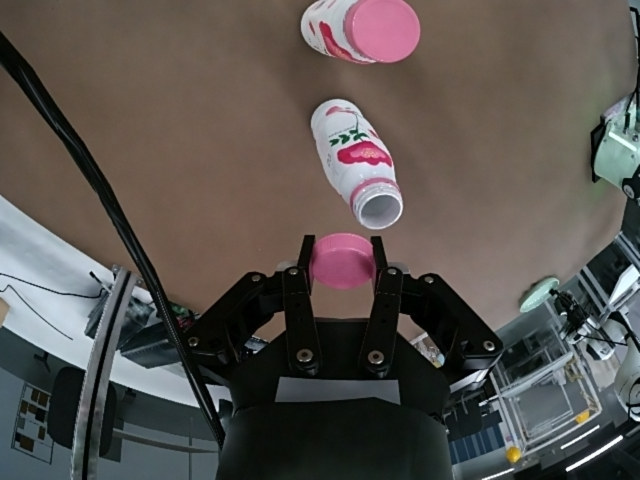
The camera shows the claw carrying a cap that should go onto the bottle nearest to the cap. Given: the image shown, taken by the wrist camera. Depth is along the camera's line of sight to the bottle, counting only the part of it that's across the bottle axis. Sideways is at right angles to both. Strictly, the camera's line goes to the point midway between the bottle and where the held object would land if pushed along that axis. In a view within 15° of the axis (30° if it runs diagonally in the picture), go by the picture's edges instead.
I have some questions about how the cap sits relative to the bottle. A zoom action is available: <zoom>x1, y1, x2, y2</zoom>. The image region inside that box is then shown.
<zoom>210, 100, 430, 320</zoom>
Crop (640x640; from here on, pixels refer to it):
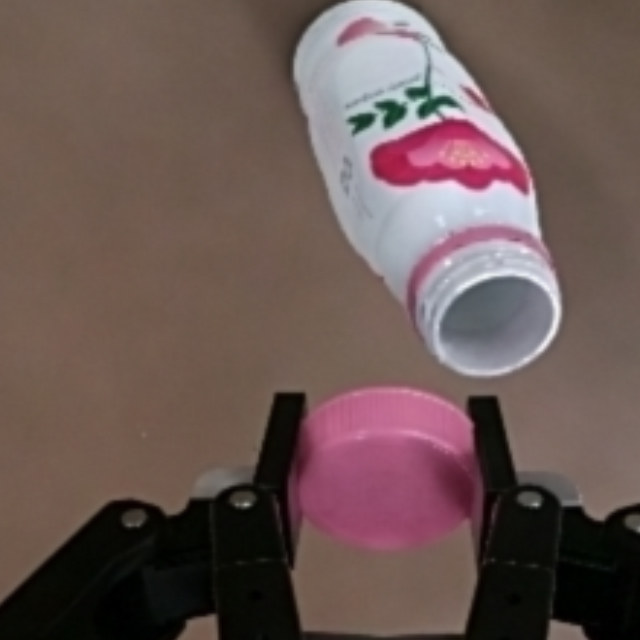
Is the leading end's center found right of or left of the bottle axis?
Left
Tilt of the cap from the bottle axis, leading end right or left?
Right
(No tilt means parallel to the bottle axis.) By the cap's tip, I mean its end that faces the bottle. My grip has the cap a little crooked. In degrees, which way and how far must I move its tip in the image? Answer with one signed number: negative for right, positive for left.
10°
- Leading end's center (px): [387, 455]
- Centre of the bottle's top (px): [497, 325]
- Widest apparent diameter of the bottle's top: 135 px
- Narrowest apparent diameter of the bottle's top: 101 px
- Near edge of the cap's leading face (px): [357, 389]
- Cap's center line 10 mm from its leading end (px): [387, 490]
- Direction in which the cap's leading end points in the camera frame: [0.06, -0.70, 0.71]
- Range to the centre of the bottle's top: 20.9 cm
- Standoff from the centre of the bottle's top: 36 mm
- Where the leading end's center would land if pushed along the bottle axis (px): [361, 351]
